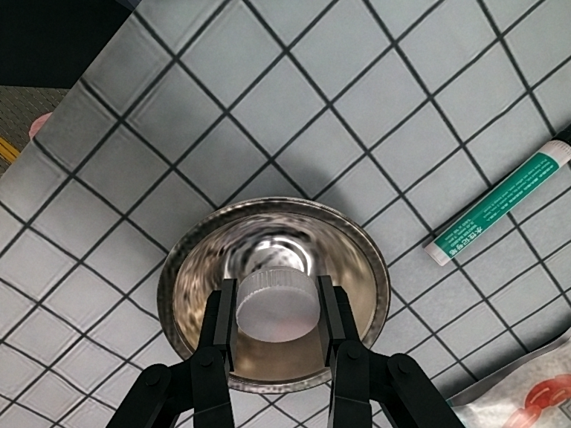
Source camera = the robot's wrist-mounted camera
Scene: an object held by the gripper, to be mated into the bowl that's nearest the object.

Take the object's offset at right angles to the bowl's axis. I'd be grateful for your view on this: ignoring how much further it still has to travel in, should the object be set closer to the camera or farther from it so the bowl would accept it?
farther
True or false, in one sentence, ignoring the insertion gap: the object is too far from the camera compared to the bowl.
False, it is not too far from the camera.
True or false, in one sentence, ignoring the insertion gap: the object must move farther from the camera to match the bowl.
True, it must move farther from the camera.
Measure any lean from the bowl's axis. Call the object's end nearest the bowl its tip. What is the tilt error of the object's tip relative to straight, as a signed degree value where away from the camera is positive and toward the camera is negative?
-13°
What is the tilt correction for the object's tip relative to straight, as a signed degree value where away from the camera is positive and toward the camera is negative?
+13°
